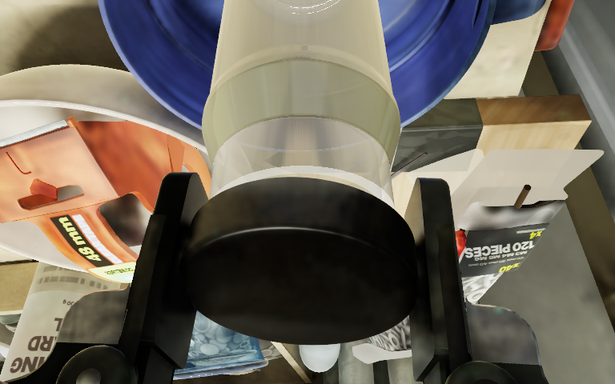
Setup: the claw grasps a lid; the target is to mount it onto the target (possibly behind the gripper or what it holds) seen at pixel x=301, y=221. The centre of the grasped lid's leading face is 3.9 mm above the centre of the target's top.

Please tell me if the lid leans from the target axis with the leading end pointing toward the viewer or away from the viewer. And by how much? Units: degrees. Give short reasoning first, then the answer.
If it were straight, the lid would be seen about 64° from end-on
It's seen about 56° from end-on
Its back end leans 64 - 56 = 8° toward the viewer, so its leading end points away from the viewer
Final answer: away, 8°
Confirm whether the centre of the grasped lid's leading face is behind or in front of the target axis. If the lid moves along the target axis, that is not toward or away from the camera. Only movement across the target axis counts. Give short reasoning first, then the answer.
Leading end at [301, 251], target at [301, 221]
Gap along the axis ≈ 3.9 mm
Pushed straight on, it lands at [301, 236]
Its miss has a component of 14.9 px away from the viewer
Scale that way ≈ 2.2 px/mm
Offset = 14.9 / 2.2 = 6.8 mm
Final answer: behind
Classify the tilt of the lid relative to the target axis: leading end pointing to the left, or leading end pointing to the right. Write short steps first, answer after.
Leading end at [301, 251]
10 mm back along its center line: [298, 291]
If it were straight, that would be at [301, 294]
The difference has a component of 3.3 px to the left
At about 4.75 px/mm, that's 3.3 / 4.75 = 0.7 mm
Its back end leans asin(0.7 / 10) = 4° that way, so its leading end points to the right
Final answer: right
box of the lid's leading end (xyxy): [189, 175, 414, 304]
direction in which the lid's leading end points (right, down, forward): [0.06, -0.75, 0.66]
